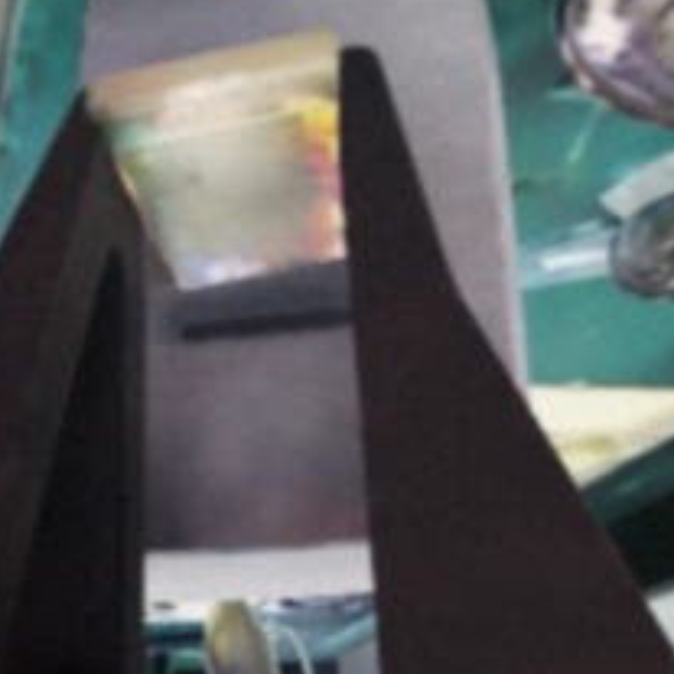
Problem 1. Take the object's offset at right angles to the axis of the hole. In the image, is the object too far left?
No

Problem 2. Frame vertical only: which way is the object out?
Toward the top

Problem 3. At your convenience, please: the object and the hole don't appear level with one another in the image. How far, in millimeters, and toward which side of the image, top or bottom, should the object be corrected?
Toward the bottom, 3 mm

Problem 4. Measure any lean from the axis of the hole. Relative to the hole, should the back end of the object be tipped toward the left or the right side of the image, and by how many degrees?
Toward the left side, 3 degrees

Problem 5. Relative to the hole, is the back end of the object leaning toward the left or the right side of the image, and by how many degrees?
Toward the right side, 3 degrees

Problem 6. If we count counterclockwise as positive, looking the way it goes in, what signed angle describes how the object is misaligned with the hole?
7°

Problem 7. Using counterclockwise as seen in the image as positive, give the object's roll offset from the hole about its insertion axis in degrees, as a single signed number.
7

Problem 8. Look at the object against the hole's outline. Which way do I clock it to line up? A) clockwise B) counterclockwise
A

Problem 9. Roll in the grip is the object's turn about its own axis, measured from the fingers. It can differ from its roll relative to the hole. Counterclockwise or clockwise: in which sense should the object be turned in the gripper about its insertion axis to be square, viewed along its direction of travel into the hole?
Clockwise

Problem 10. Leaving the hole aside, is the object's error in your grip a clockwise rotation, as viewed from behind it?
No

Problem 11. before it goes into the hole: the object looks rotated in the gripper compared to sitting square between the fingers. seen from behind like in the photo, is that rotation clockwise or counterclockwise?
counterclockwise

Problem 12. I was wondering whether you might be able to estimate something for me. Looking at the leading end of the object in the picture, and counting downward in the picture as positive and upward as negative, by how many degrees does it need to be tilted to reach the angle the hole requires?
-8°
